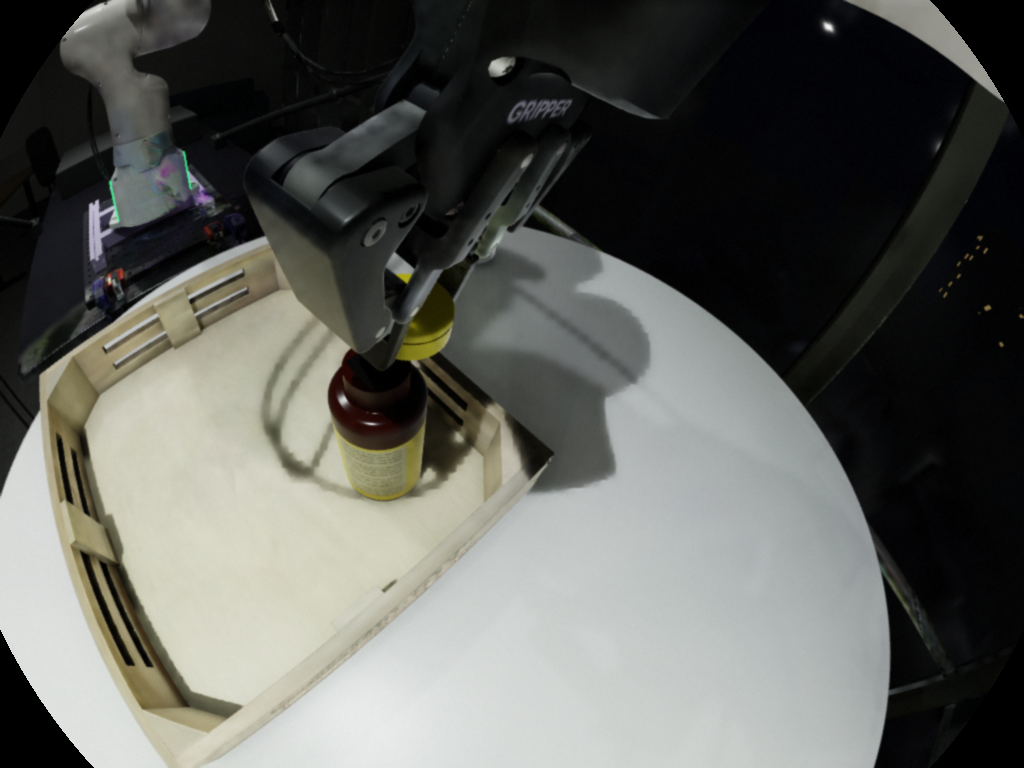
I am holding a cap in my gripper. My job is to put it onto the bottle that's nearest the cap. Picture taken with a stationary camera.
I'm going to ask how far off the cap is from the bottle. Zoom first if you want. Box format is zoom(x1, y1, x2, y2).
zoom(320, 230, 560, 470)
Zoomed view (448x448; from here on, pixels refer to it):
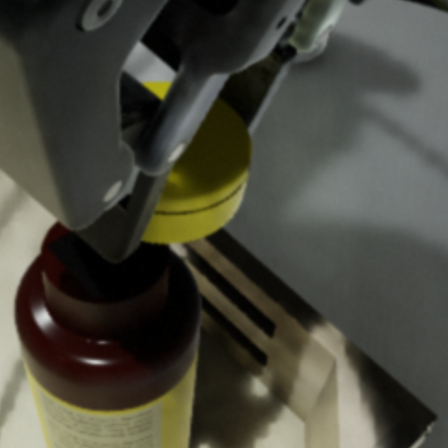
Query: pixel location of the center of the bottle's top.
(104, 250)
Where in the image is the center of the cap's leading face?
(161, 178)
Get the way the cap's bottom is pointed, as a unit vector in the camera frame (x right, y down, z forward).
[-0.31, 0.57, 0.76]
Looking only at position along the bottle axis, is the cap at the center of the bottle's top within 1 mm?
no
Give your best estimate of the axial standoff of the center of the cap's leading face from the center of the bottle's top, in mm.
15
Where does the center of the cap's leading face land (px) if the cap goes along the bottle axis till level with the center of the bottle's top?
(158, 220)
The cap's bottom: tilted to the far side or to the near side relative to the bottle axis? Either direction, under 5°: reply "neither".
neither
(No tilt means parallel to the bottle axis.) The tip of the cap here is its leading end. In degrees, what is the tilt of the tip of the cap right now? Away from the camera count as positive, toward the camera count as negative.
+3°
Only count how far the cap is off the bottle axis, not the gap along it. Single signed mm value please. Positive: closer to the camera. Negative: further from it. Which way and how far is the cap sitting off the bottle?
-10
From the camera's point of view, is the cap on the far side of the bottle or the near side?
The far side
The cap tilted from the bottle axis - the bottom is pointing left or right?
left
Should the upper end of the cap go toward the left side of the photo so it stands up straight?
Yes
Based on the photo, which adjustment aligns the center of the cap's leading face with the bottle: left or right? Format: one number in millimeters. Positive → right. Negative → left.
-14
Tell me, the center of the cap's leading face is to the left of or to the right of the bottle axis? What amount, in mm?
14 mm right
